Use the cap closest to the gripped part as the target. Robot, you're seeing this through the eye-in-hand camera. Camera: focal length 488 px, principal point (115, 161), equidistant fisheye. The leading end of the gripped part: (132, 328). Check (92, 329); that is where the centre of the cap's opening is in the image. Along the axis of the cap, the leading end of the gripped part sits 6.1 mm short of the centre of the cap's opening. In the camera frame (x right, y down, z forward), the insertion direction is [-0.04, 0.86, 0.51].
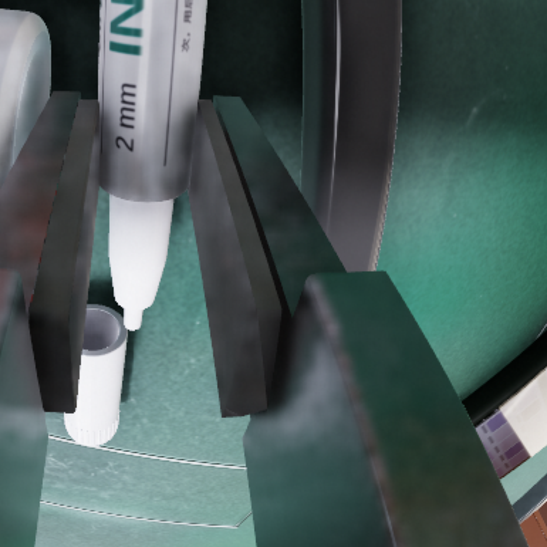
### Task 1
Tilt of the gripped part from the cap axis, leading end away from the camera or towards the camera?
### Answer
Towards

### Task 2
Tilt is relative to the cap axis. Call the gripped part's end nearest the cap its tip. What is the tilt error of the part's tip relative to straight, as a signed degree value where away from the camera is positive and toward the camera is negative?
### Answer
-6°

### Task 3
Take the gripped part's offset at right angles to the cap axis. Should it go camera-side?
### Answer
No.

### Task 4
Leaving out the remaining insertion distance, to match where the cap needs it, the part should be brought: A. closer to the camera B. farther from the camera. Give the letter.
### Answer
B
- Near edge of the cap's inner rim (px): (90, 350)
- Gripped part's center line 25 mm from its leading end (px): (140, 219)
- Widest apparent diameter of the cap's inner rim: 54 px
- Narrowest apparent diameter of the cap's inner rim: 40 px
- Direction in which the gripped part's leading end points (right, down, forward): [-0.03, 0.91, 0.42]
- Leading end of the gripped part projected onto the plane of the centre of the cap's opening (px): (130, 347)
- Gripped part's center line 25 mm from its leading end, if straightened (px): (141, 228)
